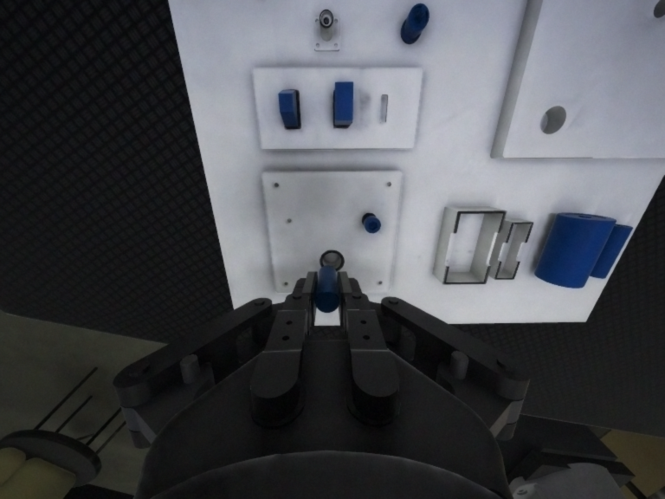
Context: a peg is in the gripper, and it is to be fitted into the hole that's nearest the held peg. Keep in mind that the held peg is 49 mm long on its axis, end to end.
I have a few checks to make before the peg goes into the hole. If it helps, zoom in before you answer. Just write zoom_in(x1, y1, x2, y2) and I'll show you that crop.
zoom_in(260, 220, 360, 320)
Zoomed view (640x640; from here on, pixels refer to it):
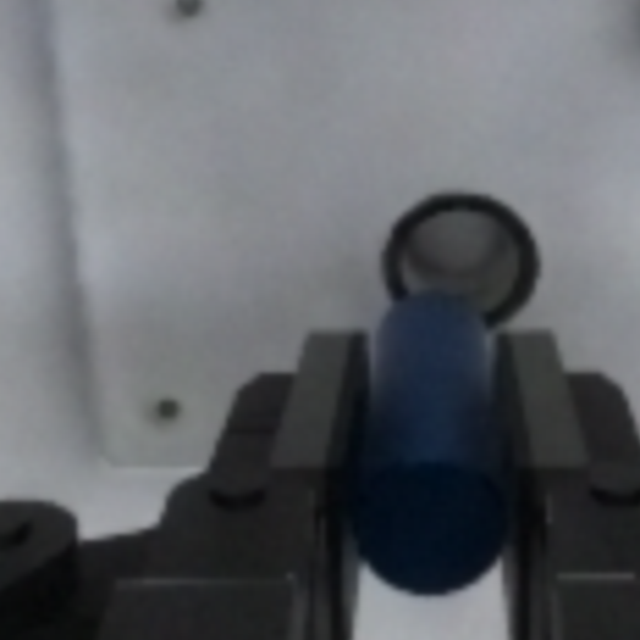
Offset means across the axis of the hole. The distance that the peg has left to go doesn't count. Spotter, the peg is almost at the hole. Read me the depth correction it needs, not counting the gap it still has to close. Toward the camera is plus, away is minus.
+5.4 mm
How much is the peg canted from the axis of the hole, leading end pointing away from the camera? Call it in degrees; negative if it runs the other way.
6
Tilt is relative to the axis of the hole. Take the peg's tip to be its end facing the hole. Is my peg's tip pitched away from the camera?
Yes.
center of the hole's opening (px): (460, 265)
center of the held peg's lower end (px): (431, 345)
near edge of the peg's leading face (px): (431, 290)
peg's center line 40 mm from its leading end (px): (430, 485)
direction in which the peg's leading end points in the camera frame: [-0.02, -0.26, 0.97]
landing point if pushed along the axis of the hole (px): (432, 299)
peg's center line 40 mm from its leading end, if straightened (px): (428, 521)
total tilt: 6°
